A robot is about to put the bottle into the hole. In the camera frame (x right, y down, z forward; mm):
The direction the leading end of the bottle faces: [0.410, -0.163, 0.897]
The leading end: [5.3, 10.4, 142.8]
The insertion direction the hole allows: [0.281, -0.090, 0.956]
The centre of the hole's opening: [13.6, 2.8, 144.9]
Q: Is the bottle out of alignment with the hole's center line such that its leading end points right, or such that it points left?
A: Right
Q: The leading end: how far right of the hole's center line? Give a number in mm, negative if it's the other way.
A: -7
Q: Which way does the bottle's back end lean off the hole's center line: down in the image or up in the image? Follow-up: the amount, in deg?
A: Down, 4.5 degrees
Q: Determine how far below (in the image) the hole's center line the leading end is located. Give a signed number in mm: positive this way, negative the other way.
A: 7
